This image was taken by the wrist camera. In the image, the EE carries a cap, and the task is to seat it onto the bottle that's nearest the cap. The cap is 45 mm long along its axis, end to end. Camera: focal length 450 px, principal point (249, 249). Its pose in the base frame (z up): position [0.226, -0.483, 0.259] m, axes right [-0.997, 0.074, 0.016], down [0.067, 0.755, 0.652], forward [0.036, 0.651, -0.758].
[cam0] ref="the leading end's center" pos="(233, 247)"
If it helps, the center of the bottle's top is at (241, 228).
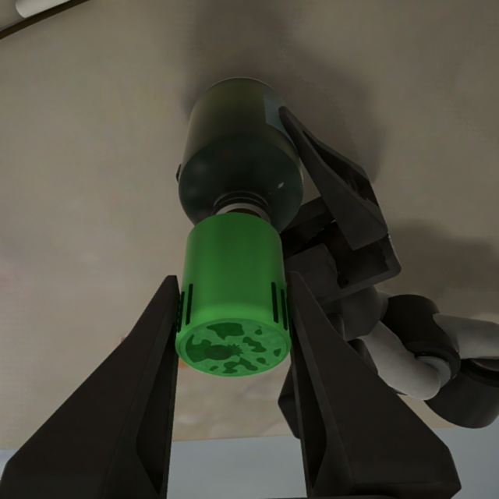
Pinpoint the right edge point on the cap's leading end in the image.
(281, 247)
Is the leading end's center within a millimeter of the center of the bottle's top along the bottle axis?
no
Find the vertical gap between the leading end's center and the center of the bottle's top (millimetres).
23 mm
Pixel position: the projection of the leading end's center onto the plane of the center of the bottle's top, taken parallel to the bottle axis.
(234, 211)
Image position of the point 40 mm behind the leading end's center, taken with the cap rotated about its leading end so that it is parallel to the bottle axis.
(232, 329)
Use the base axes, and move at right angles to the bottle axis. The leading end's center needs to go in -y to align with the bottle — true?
no
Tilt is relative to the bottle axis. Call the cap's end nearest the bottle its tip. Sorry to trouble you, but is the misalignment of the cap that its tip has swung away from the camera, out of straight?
No
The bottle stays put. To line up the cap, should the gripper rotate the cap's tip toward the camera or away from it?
Rotate the tip 5° away from the camera.
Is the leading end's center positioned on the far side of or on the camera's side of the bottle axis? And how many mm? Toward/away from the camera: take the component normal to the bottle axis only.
camera's side, 9 mm
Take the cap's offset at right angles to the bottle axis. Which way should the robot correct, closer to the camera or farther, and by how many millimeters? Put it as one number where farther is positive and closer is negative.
+9 mm
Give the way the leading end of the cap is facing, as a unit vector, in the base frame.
[0.00, -0.09, -1.00]
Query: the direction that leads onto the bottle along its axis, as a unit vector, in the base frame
[0.00, 0.00, -1.00]
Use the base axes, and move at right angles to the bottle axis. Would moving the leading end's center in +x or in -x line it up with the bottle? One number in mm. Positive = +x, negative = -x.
-2
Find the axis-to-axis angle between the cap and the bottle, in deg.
5°
